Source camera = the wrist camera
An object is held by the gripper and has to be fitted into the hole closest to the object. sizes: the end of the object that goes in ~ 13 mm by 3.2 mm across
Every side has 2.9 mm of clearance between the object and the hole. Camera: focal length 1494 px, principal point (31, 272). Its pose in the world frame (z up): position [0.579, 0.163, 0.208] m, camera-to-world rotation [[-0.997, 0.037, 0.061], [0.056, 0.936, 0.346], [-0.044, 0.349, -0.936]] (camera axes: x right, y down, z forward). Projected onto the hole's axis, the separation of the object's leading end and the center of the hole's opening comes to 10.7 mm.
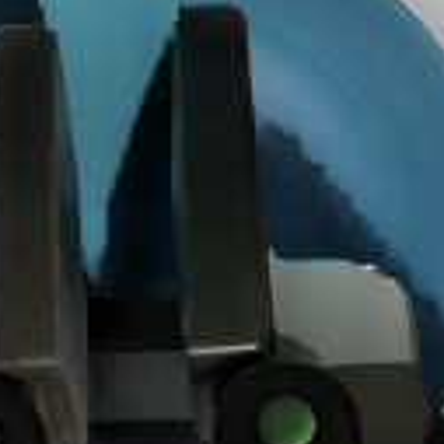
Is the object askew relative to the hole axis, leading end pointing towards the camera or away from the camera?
away
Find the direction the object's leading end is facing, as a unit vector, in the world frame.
[-0.06, 0.81, -0.58]
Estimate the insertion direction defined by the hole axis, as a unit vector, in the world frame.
[-0.07, 0.85, -0.53]
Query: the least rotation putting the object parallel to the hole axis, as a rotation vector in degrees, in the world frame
[4, 0, 0]
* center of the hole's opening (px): (145, 323)
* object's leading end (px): (145, 292)
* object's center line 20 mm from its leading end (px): (132, 194)
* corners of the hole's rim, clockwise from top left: (73, 297), (218, 292), (220, 349), (70, 354)
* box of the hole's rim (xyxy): [70, 292, 220, 354]
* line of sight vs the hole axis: 35.7°
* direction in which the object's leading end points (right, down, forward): [0.13, 0.55, 0.82]
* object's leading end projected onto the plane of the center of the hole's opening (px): (151, 342)
